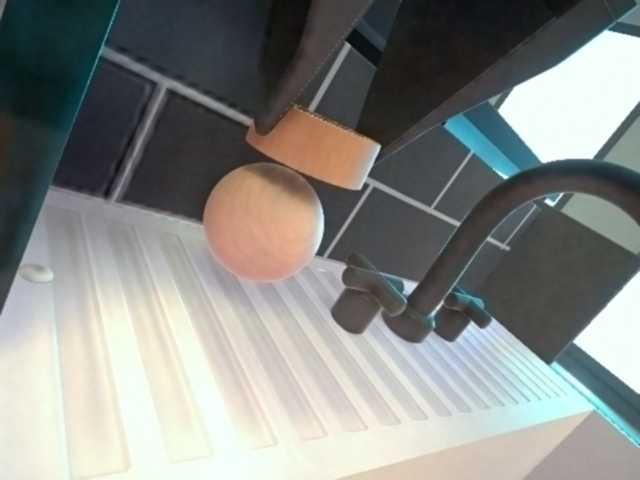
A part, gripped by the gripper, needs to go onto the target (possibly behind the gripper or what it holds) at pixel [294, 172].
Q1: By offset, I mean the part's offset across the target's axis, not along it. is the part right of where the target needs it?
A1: yes

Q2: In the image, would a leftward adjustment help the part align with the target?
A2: Yes

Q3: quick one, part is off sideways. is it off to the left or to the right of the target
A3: to the right

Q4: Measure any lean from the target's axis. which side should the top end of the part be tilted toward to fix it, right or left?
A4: right
